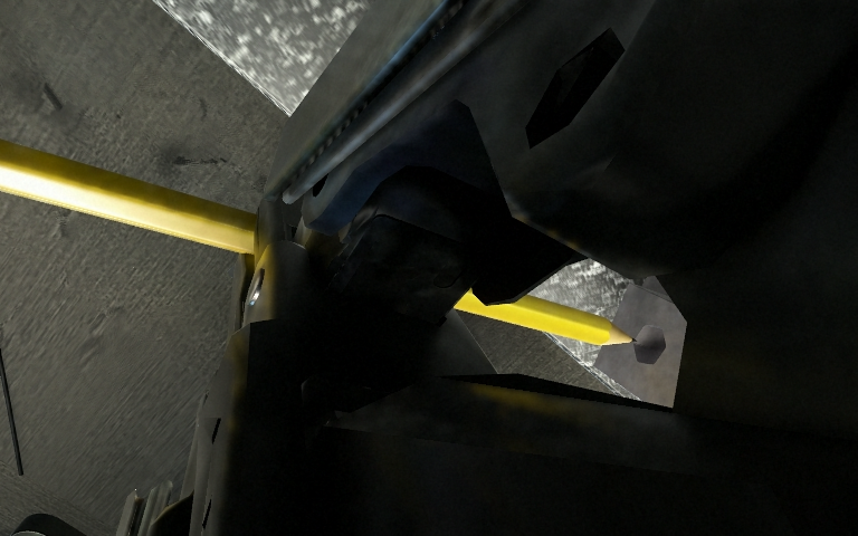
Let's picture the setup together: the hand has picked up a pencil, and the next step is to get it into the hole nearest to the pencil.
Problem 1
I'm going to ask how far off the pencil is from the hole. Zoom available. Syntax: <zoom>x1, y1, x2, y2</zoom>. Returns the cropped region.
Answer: <zoom>550, 260, 700, 410</zoom>
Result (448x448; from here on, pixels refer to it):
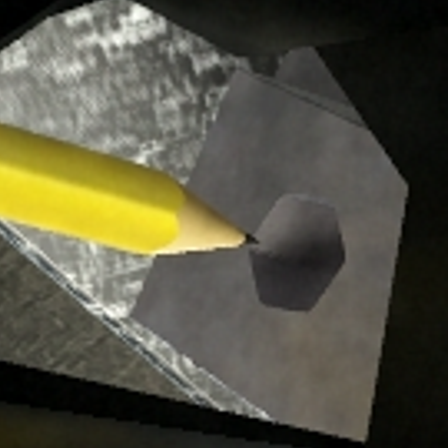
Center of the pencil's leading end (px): [258, 242]
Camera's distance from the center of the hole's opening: 18.2 cm

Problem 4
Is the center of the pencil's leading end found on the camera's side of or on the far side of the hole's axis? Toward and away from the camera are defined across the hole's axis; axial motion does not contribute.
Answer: Far side
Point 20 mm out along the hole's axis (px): [130, 201]

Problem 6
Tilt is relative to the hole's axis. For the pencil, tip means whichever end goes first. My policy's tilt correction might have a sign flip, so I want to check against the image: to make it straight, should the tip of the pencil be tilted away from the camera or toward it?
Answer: The tip should be tilted toward the camera.

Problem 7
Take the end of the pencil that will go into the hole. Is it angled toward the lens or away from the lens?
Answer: Away from the lens

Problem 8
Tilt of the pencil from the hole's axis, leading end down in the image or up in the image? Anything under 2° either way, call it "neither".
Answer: neither
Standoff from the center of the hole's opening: 2 mm
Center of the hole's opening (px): [295, 252]
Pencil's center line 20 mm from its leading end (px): [111, 201]
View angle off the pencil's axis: 39.5°
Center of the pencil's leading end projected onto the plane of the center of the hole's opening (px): [271, 246]
